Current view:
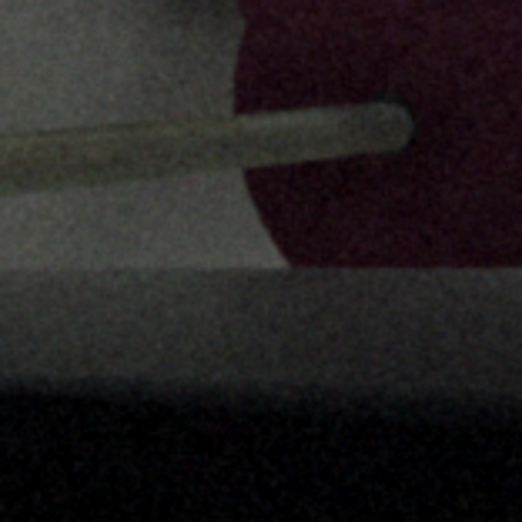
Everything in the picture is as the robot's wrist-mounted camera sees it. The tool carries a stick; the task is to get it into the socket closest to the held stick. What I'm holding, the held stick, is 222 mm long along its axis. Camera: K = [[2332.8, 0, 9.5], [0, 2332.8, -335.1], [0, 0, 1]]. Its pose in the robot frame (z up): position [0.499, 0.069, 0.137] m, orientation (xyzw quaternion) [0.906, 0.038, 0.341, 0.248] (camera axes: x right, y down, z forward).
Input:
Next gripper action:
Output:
Swing the stick's rear end 2 degrees toward the bottom of the picture and 5 degrees away from the viewer, pivoting on its leading end. Move the stick 2 mm away from the viewer. Then push it straight in.
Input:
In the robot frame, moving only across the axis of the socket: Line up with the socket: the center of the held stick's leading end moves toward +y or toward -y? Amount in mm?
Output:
-y, 1 mm
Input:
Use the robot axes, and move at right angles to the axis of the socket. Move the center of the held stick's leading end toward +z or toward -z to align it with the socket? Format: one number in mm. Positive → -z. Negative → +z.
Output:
1
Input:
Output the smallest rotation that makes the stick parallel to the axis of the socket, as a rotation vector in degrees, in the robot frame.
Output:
[0, -2, 5]
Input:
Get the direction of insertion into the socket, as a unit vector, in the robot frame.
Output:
[0.99, -0.15, 0.00]
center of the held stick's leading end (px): (399, 125)
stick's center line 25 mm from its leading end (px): (247, 140)
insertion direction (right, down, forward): [0.72, 0.03, 0.69]
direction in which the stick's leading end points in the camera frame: [0.67, 0.09, 0.74]
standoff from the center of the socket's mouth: 1 mm
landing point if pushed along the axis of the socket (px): (404, 124)
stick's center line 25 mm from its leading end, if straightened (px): (231, 153)
